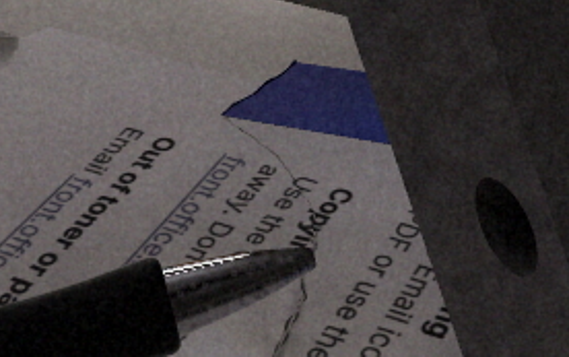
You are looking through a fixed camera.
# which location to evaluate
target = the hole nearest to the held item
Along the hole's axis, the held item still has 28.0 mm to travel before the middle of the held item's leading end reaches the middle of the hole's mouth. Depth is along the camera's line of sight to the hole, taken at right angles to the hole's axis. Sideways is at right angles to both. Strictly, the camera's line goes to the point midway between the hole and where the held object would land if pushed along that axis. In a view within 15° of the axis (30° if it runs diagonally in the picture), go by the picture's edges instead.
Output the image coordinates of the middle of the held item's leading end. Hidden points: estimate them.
(313, 257)
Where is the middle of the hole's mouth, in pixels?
(505, 227)
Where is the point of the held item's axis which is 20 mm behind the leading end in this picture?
(152, 308)
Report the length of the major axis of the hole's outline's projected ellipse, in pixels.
108
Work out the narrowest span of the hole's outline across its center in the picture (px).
46
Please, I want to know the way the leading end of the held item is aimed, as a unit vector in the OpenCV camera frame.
[0.93, -0.25, 0.26]
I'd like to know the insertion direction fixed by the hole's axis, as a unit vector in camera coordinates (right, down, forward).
[0.83, -0.30, 0.48]
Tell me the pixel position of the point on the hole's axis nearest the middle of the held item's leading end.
(324, 315)
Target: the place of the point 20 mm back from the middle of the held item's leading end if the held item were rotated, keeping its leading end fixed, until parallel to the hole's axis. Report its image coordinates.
(163, 327)
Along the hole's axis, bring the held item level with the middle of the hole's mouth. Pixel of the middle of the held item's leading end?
(498, 171)
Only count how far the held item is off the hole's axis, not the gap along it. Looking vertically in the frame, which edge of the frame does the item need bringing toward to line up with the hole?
The bottom edge
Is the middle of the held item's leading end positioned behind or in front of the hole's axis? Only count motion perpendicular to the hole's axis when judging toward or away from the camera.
In front
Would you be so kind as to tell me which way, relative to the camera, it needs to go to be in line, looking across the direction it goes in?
Away from the camera
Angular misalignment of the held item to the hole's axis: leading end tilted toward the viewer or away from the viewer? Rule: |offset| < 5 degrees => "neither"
Toward
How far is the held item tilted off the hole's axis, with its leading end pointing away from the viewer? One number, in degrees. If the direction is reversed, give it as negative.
-12
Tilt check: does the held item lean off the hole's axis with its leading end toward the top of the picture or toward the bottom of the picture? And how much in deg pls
7 degrees down
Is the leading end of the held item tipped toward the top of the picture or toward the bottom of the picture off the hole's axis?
Down
